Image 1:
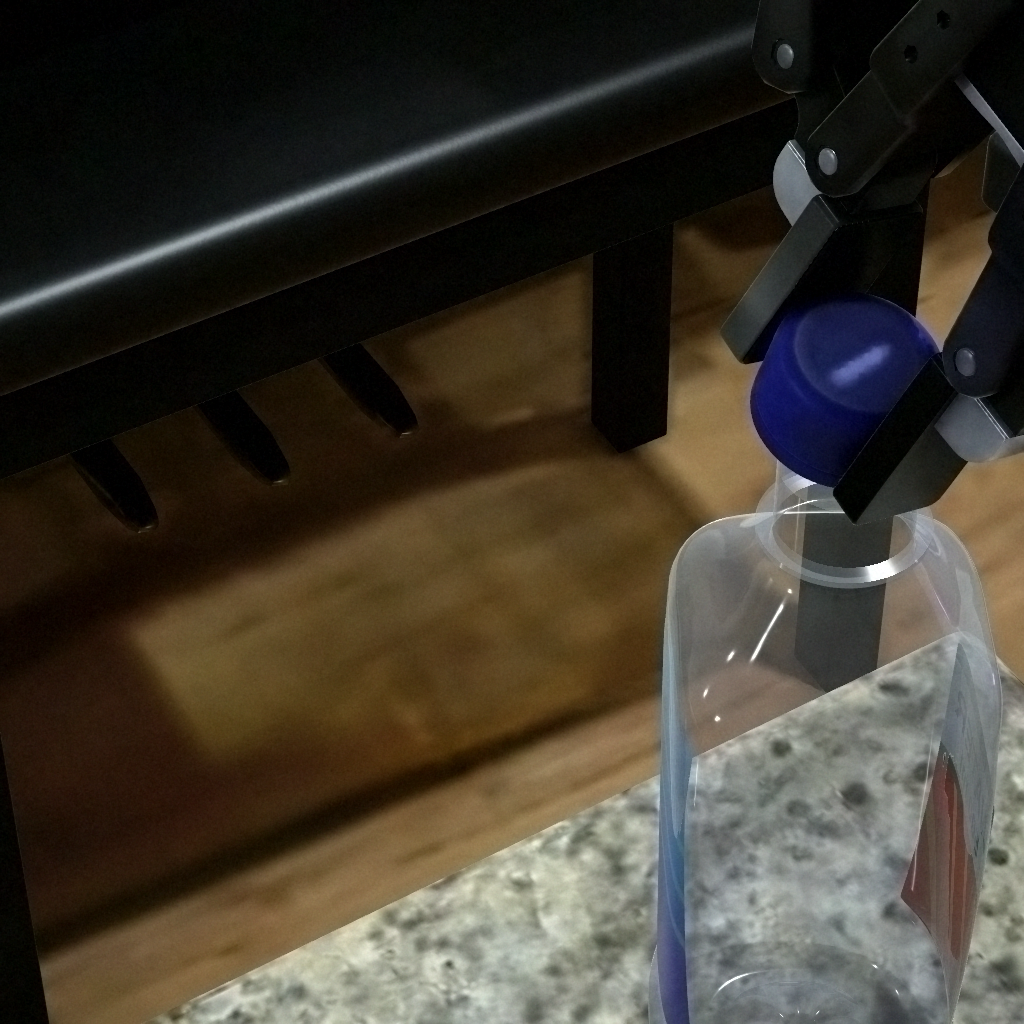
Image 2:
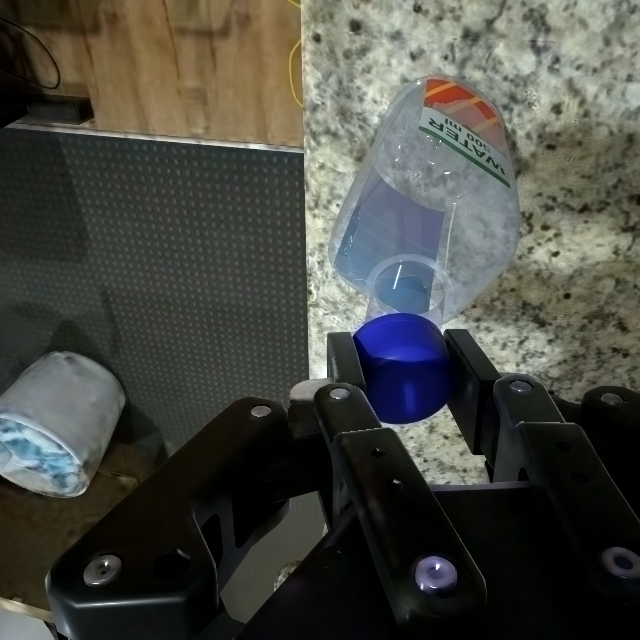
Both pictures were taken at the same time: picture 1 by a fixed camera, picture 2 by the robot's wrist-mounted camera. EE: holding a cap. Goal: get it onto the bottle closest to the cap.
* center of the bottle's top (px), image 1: (849, 462)
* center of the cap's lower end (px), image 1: (836, 416)
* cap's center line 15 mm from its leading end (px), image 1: (859, 366)
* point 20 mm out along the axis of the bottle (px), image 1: (857, 378)
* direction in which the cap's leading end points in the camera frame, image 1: [-0.18, 0.54, 0.82]
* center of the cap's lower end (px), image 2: (395, 351)
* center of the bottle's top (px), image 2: (402, 319)
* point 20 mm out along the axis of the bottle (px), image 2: (395, 361)
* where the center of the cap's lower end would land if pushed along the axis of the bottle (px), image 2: (399, 327)
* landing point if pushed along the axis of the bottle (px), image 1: (831, 467)
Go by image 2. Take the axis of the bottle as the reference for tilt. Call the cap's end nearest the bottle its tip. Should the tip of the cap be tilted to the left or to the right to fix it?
The tip should be tilted to the right.
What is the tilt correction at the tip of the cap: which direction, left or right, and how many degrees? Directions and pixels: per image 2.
Right, 15.1°
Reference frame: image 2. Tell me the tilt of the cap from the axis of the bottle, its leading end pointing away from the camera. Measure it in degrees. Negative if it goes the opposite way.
+4.0
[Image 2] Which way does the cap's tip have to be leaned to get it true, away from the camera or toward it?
Toward
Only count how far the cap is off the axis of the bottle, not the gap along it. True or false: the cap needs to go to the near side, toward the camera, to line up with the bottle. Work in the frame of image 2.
True
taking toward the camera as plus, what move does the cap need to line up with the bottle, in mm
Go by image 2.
+3.4 mm
